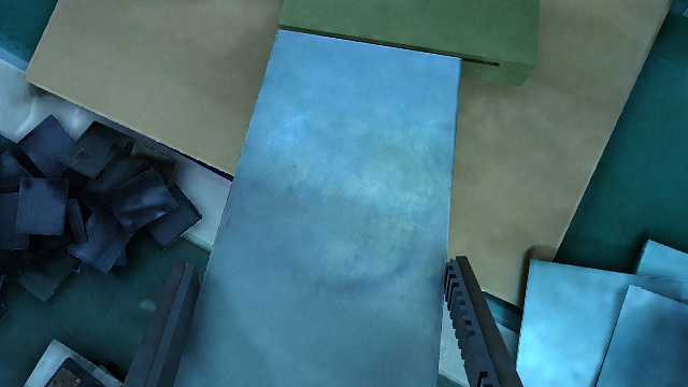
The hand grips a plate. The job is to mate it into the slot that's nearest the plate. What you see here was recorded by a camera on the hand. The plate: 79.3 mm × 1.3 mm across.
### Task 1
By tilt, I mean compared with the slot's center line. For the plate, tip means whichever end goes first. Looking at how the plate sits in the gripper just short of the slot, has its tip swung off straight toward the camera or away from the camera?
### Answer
Its tip has swung 8° away from the camera.

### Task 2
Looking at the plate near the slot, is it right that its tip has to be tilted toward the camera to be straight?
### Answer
Yes

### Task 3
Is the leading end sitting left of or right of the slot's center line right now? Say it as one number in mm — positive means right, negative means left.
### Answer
-17

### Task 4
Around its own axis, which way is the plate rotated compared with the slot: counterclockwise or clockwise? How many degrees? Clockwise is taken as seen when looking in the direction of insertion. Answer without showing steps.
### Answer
0 degrees

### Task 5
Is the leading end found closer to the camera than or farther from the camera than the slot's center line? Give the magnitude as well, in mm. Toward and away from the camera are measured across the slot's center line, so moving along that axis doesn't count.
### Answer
Closer, 5 mm

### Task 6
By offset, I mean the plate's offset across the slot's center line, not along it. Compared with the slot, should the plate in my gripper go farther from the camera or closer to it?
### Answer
It should go farther from the camera.

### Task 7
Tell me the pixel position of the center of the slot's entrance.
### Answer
(407, 50)

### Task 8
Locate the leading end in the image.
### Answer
(369, 44)

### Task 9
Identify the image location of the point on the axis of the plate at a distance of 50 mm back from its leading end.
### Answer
(351, 140)

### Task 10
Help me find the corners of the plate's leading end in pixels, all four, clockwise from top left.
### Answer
(278, 28), (461, 57), (460, 59), (278, 31)

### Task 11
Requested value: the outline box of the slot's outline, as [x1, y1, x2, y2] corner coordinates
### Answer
[316, 34, 500, 66]

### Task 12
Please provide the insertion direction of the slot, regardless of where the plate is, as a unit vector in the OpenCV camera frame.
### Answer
[0.17, -0.93, 0.34]

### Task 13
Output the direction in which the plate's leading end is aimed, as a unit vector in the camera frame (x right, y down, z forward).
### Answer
[0.16, -0.87, 0.46]

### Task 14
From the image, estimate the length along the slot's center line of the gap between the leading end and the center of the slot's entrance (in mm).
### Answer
3 mm

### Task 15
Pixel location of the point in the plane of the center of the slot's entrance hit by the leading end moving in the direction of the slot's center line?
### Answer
(370, 37)

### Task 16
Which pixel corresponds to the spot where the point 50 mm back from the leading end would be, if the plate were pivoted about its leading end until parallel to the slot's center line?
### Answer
(350, 149)

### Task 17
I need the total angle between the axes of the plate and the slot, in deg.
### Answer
8 degrees
